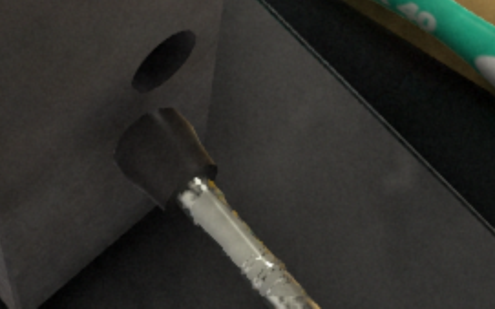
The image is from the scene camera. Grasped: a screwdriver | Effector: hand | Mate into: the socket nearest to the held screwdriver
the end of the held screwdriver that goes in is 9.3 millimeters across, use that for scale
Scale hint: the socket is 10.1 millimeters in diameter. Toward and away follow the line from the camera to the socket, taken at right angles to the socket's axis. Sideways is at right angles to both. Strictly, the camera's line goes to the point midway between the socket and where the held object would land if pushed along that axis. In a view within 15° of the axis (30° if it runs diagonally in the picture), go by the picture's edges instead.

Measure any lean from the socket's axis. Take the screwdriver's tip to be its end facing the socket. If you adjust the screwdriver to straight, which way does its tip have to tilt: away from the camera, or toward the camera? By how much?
Toward the camera, 6.2 degrees

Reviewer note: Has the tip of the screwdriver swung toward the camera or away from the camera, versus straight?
The tip has swung 6.2° away from the camera.
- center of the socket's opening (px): (164, 61)
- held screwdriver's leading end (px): (143, 133)
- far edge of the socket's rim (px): (174, 73)
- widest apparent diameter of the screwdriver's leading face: 83 px
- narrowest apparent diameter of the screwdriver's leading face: 34 px
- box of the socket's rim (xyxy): [131, 30, 196, 93]

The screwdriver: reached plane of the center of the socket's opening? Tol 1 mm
no
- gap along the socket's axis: 4.6 mm
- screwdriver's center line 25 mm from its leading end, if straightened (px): (286, 277)
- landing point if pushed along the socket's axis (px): (119, 109)
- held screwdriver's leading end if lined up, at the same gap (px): (188, 84)
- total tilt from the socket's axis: 6.9 degrees
